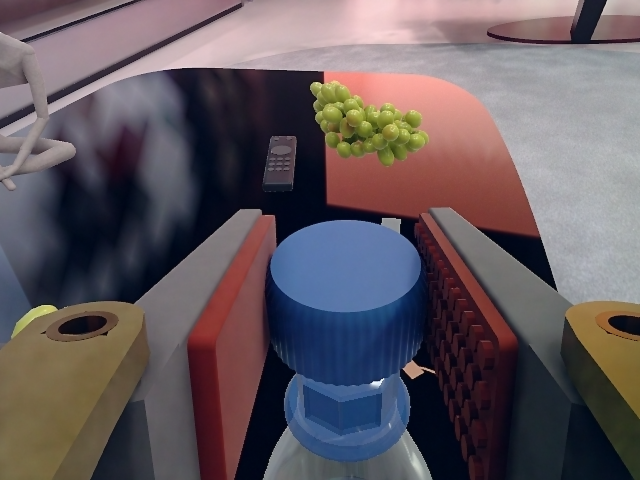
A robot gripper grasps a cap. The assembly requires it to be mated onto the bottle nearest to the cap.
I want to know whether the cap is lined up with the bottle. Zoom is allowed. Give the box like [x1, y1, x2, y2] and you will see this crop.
[140, 100, 520, 480]
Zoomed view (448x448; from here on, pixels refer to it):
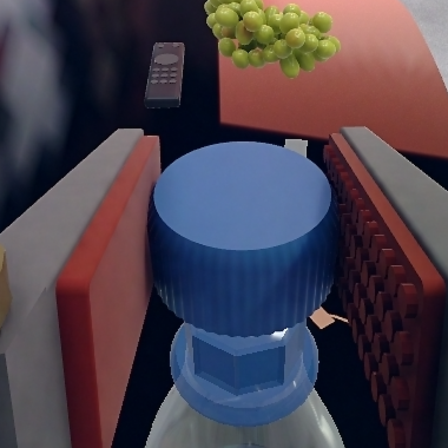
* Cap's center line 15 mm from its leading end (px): (241, 194)
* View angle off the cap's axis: 46°
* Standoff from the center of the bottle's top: 20.2 mm
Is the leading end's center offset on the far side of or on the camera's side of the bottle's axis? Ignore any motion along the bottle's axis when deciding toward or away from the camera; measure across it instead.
Camera's side
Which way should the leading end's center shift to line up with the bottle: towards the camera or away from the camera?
Away
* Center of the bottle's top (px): (243, 304)
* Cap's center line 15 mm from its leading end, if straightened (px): (242, 195)
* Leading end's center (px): (242, 264)
